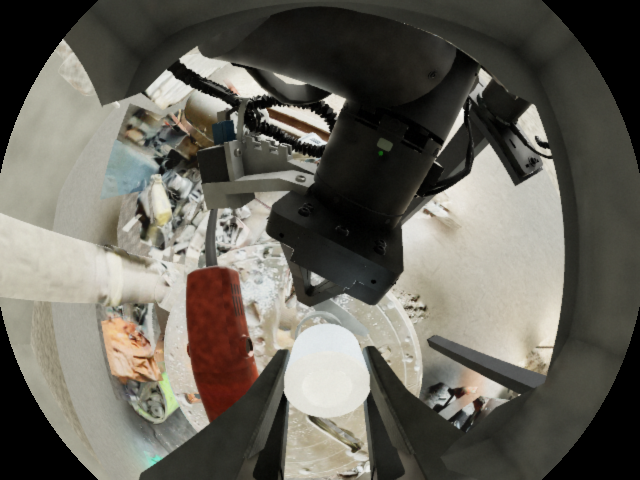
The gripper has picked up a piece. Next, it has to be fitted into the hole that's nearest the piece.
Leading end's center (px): [326, 352]
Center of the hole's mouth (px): [319, 338]
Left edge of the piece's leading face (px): [292, 352]
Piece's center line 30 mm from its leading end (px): [327, 386]
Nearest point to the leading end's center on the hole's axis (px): [315, 363]
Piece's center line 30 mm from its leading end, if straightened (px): [325, 374]
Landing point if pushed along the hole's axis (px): [326, 330]
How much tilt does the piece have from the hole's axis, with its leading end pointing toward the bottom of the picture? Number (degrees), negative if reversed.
-11.2
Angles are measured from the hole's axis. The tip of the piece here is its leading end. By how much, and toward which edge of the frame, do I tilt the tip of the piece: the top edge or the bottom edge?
11.2° toward the bottom edge
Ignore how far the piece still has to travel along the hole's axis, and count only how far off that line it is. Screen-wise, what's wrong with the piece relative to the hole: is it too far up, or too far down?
It's too far up on the screen.
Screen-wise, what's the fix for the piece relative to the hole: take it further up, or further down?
Take it further down on the screen.
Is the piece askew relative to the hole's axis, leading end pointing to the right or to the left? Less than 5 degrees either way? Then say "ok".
ok
